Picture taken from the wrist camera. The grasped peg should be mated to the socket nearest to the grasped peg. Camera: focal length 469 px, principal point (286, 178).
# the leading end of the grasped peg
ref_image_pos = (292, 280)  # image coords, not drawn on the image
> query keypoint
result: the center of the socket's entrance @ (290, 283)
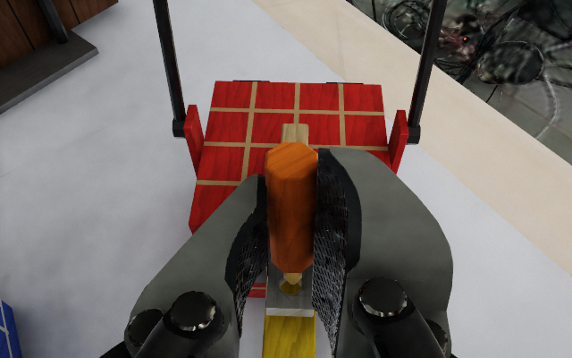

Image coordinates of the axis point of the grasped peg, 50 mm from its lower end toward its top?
(291, 182)
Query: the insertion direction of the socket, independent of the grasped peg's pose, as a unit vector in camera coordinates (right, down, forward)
[0.01, 0.59, 0.81]
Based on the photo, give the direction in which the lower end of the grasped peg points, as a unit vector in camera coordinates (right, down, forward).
[0.02, 0.66, 0.75]
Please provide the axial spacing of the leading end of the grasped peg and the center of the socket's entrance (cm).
0.2 cm
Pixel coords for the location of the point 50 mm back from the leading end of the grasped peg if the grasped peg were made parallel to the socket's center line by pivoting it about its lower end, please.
(293, 198)
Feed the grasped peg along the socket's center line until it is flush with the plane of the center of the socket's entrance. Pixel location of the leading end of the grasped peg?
(292, 283)
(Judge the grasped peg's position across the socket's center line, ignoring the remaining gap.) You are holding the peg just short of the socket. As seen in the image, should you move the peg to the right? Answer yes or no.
No
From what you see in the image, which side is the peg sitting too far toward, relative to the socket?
The right
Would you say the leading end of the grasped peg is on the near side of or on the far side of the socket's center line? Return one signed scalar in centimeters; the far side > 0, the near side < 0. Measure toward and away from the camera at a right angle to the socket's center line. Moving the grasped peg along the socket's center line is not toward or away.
0.0
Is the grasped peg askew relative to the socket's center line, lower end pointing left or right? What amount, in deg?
Right, 0.4°
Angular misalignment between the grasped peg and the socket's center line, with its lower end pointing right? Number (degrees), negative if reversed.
0.4
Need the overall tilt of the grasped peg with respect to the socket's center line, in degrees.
5.7°
